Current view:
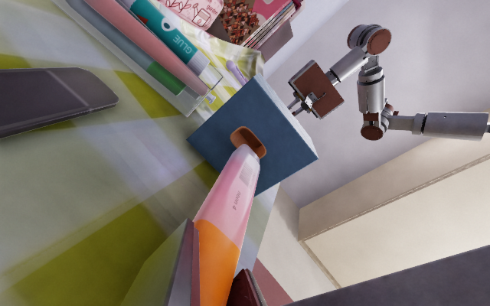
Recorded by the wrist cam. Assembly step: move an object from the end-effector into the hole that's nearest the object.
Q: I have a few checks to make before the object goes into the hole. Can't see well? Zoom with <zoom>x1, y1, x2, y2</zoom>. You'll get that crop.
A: <zoom>190, 110, 330, 250</zoom>
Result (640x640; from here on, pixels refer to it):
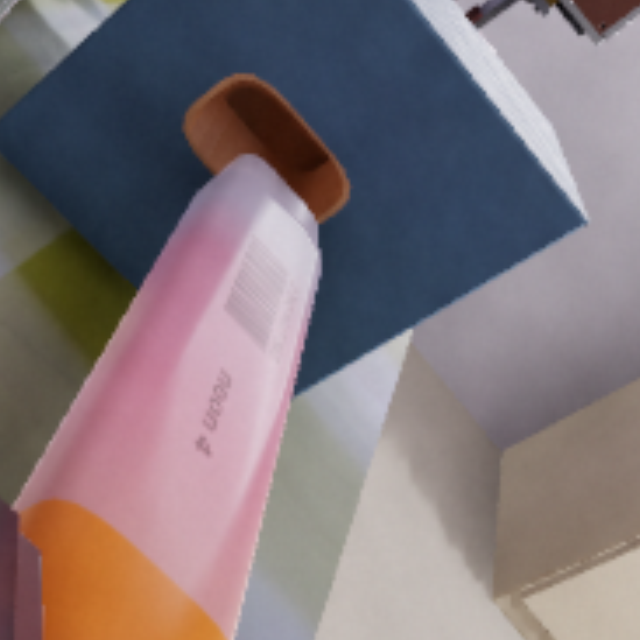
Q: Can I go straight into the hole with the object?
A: No. Shift the object 3.3 mm left and 5.0 mm closer to the camera. Then slide it straight in.
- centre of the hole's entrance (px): (266, 158)
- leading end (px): (270, 202)
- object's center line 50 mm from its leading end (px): (204, 370)
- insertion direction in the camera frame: [0.16, -0.44, 0.88]
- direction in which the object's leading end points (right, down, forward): [0.20, -0.45, 0.87]
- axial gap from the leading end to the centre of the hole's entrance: 6.9 mm
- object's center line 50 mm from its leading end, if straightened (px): (217, 367)
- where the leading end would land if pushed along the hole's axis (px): (275, 186)
